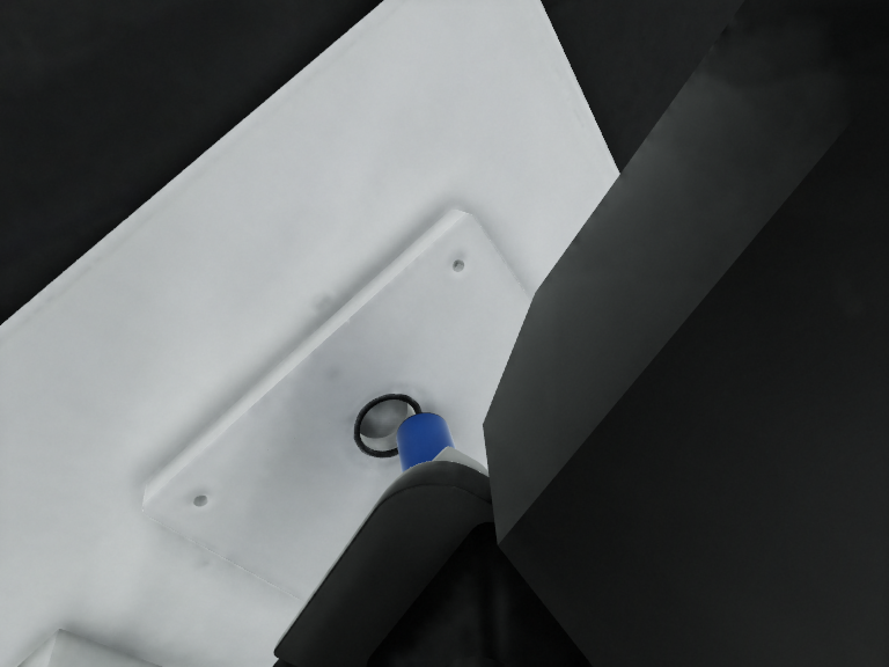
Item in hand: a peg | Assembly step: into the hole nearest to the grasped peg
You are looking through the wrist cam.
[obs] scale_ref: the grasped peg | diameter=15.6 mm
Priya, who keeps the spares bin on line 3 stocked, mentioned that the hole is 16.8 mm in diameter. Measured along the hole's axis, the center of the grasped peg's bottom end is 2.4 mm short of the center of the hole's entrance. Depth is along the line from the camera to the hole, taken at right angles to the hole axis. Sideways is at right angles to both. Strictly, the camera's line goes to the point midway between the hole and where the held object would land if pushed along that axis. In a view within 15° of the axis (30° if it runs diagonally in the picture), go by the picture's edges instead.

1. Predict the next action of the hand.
Swing the peg's rear end 13 degrees right, pivoting on its leading end. Move the peg 6.8 mm left and 7.2 mm toward the camera. Then push it straight in.
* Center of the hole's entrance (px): (389, 426)
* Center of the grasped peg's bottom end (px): (422, 433)
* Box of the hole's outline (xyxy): [359, 399, 416, 452]
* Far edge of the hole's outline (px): (402, 446)
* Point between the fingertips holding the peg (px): (440, 481)
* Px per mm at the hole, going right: 3.6
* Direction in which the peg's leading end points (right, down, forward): [-0.19, -0.44, 0.88]
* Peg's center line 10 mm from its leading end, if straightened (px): (435, 452)
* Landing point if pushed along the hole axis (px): (419, 429)
